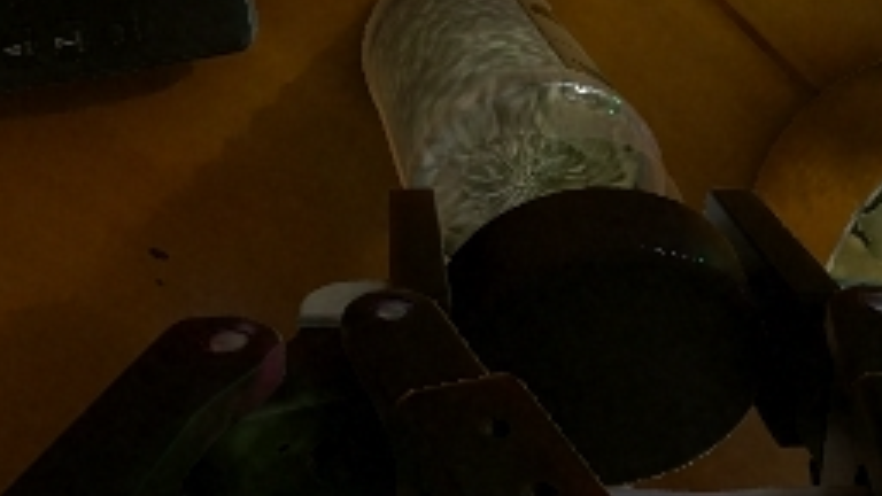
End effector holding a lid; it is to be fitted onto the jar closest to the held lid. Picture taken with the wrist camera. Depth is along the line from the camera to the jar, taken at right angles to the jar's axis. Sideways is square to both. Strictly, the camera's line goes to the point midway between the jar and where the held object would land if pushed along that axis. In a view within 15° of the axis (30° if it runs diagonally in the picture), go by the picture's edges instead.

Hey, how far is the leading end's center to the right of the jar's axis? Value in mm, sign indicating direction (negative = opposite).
-1

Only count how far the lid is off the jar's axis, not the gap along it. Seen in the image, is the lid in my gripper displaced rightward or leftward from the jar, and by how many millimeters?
Leftward, 1 mm

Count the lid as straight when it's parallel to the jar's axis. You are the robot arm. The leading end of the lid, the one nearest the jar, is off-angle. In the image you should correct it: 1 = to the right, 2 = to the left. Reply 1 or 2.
2

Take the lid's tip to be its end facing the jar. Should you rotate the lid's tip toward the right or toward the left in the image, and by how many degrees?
Toward the left, 10°

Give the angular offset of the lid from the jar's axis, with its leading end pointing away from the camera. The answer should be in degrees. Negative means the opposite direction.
-3

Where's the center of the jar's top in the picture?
[541, 205]

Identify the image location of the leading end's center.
[587, 311]

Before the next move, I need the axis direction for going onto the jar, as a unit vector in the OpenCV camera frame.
[-0.16, -0.38, 0.91]

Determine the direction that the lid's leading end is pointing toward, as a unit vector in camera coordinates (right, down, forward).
[-0.03, -0.50, 0.87]

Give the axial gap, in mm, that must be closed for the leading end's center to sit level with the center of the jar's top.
29 mm

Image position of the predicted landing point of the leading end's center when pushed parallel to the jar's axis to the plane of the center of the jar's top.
[534, 208]

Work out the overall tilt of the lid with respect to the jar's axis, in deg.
11°
